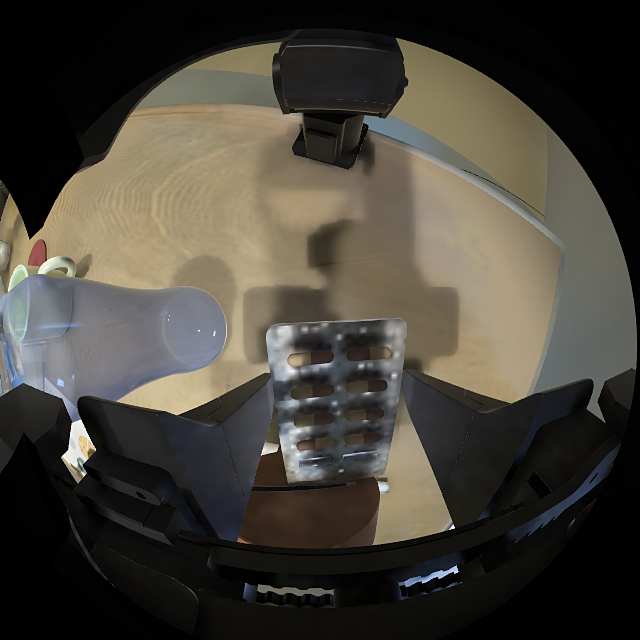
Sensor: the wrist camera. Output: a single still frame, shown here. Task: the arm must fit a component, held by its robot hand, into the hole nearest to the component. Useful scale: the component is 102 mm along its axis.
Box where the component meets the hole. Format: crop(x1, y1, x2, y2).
crop(140, 300, 440, 600)
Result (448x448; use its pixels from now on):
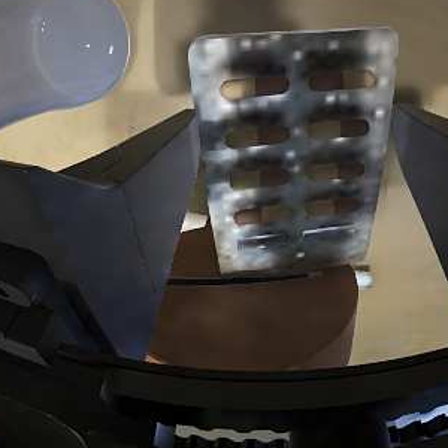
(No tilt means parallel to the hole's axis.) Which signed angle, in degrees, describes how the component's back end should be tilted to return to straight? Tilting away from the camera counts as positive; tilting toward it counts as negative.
+15°
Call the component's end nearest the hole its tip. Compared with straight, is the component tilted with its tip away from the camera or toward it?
It's tilted with its tip away from the camera.
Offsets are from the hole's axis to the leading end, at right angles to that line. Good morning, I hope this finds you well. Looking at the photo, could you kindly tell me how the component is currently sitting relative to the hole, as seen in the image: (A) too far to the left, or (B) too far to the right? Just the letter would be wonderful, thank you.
B
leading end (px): (294, 271)
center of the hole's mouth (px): (234, 282)
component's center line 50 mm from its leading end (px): (297, 183)
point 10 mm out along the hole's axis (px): (232, 264)
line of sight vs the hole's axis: 49°
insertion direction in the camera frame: [0.04, 1.00, 0.04]
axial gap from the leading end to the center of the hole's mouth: 2 mm
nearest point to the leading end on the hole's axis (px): (233, 278)
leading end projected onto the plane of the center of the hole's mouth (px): (294, 274)
